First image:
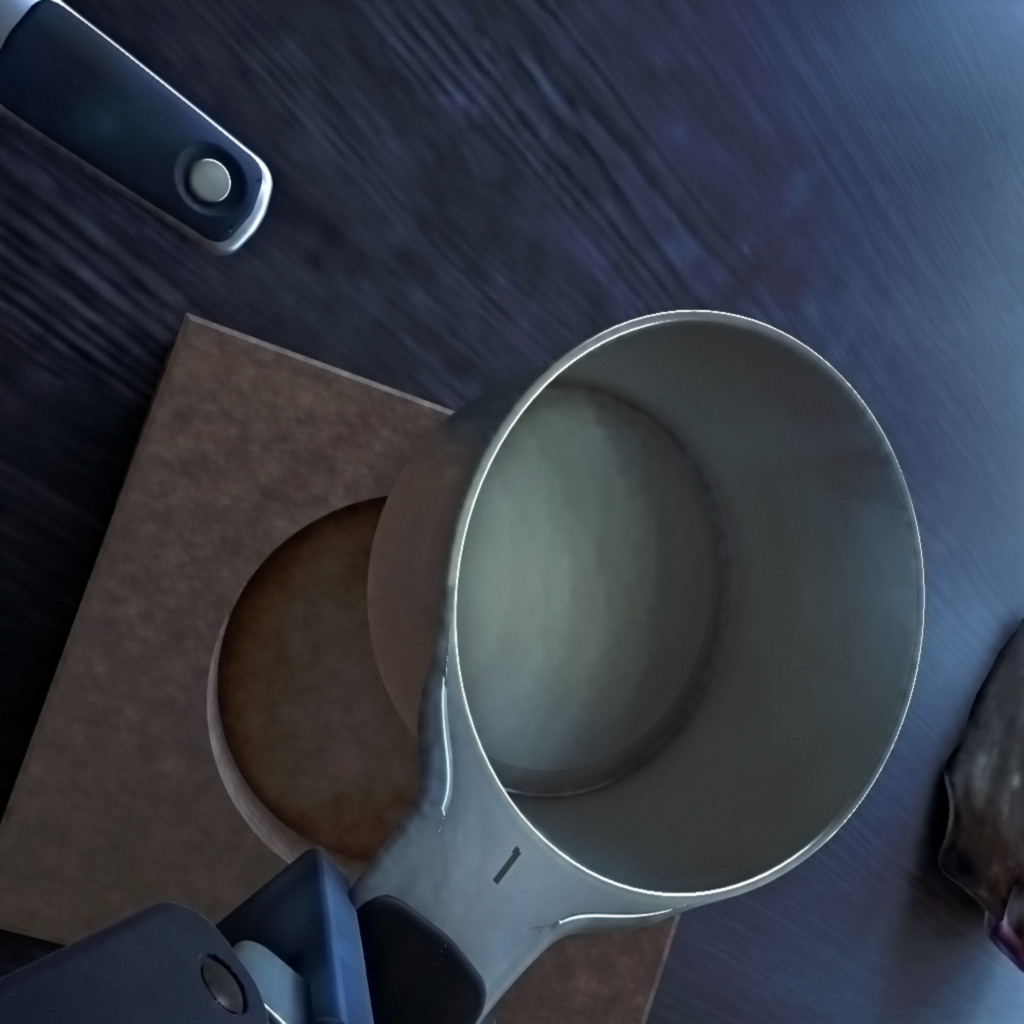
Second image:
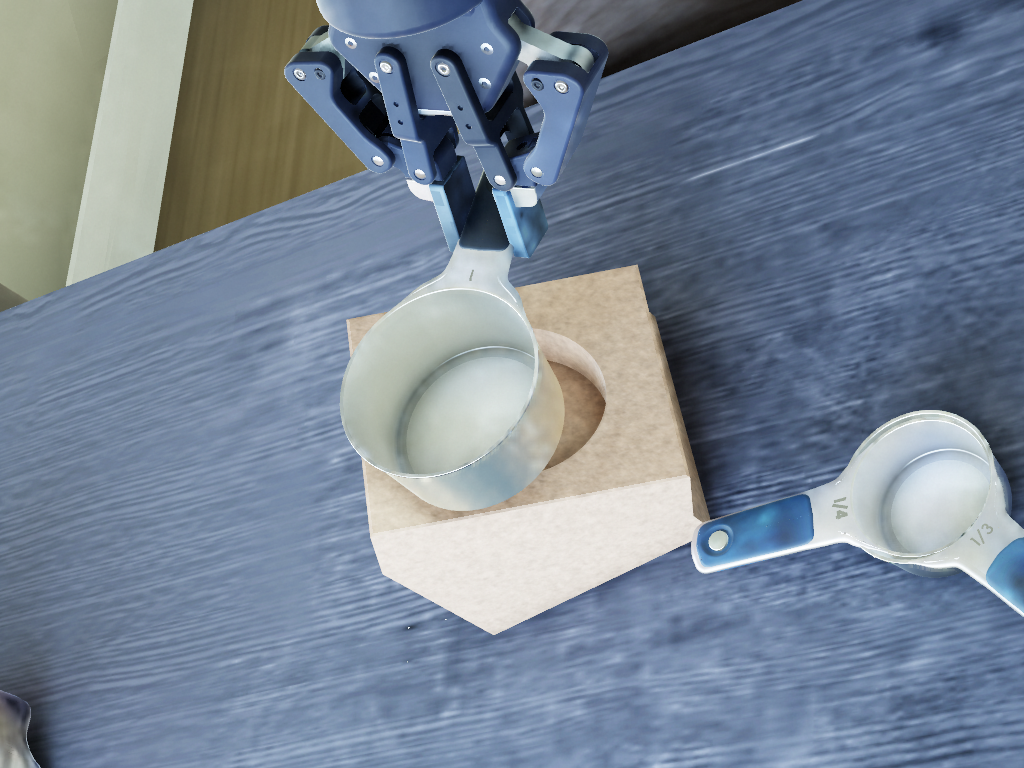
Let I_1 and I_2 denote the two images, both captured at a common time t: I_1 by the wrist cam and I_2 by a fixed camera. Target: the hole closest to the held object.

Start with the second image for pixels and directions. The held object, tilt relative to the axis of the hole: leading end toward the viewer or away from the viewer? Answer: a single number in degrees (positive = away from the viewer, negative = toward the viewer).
5.8
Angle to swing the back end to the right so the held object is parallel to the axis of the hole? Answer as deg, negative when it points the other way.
15.6
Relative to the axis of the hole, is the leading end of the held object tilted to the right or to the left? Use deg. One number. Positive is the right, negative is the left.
15.6
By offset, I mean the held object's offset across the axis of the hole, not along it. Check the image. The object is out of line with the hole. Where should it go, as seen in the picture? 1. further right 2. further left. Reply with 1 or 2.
1
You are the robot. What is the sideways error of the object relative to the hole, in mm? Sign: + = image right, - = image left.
-16.8 mm
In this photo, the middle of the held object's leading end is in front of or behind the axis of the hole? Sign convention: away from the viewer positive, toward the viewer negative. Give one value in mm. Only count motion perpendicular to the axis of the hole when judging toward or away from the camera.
-29.9
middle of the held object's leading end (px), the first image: (563, 588)
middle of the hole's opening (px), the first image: (417, 696)
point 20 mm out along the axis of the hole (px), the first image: (427, 715)
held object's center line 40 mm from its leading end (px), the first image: (695, 602)
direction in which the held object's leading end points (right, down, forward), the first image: [-0.46, 0.01, 0.89]
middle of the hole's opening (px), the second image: (513, 400)
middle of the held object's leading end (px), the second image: (479, 427)
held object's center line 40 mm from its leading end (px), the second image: (442, 384)
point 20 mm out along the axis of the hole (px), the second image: (507, 372)
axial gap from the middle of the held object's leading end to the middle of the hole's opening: 24.6 mm
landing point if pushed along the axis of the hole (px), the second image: (487, 461)
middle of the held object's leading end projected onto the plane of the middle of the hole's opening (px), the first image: (535, 579)
